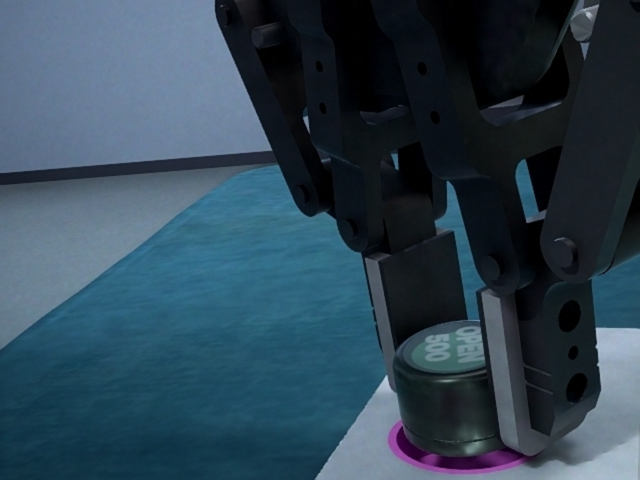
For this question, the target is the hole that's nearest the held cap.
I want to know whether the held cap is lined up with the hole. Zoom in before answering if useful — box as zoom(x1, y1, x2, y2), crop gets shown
zoom(340, 200, 620, 480)
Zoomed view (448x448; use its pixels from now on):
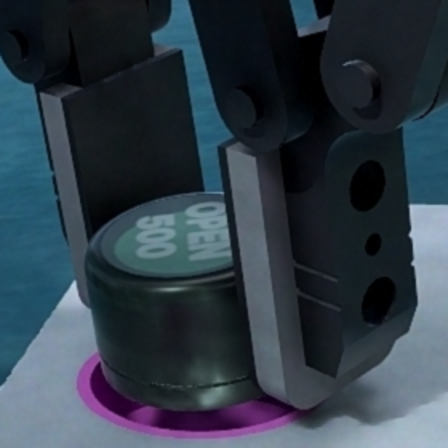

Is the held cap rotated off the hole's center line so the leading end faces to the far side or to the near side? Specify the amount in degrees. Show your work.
If it were straight, the held cap would be seen about 65° from end-on
It's seen about 59° from end-on
Its top leans 65 - 59 = 6° to the near side, so its leading end points to the far side
Final answer: Far side, 6°

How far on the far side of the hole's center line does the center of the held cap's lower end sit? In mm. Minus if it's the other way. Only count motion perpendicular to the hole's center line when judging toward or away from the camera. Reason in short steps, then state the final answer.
Leading end at (205, 352), hole at (203, 376)
Gap along the axis ≈ 3.7 mm
Pushed straight in, it lands at (206, 376)
Its miss has a component of 0.6 px to the near side
Scale that way ≈ 3.16 px/mm
Offset = 0.6 / 3.16 = 0.2 mm
Final answer: -0.2

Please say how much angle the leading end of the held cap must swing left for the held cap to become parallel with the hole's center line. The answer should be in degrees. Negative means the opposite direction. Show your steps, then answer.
Leading end at (205, 352)
10 mm back along its center line: (195, 290)
If it were straight, that would be at (200, 286)
The difference has a component of 6.0 px left
At about 7.21 px/mm, that's 6.0 / 7.21 = 0.8 mm
Its top leans asin(0.8 / 10) = 5° that way, so its leading end points right
Final answer: 5
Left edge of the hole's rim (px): (89, 379)
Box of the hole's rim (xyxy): [89, 328, 320, 431]
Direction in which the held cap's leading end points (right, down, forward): [0.19, 0.93, 0.32]
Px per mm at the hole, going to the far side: 3.2
